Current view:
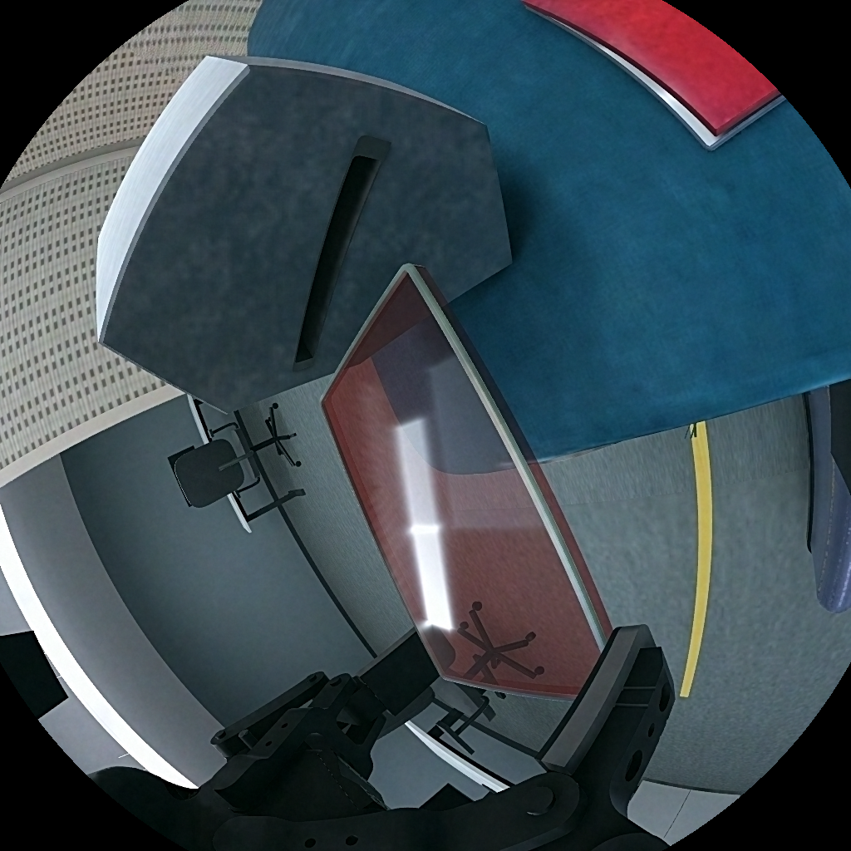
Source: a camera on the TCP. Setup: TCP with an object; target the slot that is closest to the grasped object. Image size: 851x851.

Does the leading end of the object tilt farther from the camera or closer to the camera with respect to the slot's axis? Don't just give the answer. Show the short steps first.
If it were straight, the object would be seen about 62° from end-on
It's seen about 60° from end-on
Its back end leans 62 - 60 = 2° closer to the camera, so its leading end points farther from the camera
Answer: farther

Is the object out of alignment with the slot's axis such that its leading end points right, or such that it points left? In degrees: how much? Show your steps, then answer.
Leading end at (356, 344)
50 mm back along its center line: (419, 486)
If it were straight, that would be at (447, 470)
The difference has a component of 31.1 px left
At about 3.43 px/mm, that's 31.1 / 3.43 = 9.1 mm
Its back end leans asin(9.1 / 50) = 10° that way, so its leading end points right
Answer: right, 10°

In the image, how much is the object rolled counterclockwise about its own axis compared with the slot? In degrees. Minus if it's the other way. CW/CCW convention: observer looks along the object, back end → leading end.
-4

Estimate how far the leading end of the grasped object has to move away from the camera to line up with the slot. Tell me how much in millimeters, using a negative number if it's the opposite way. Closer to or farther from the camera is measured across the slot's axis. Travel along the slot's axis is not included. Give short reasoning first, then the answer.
Leading end at (356, 344), slot at (325, 278)
Gap along the axis ≈ 14.5 mm
Pushed straight in, it lands at (335, 315)
Its miss has a component of 35.4 px farther from the camera
Scale that way ≈ 1.82 px/mm
Offset = 35.4 / 1.82 = 19.5 mm
Answer: -19.5

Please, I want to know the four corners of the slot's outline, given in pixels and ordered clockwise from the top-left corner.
(354, 154), (382, 158), (313, 357), (294, 363)

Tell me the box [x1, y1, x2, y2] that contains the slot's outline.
[294, 154, 382, 363]

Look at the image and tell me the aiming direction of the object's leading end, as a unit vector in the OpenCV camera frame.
[-0.42, -0.88, 0.21]
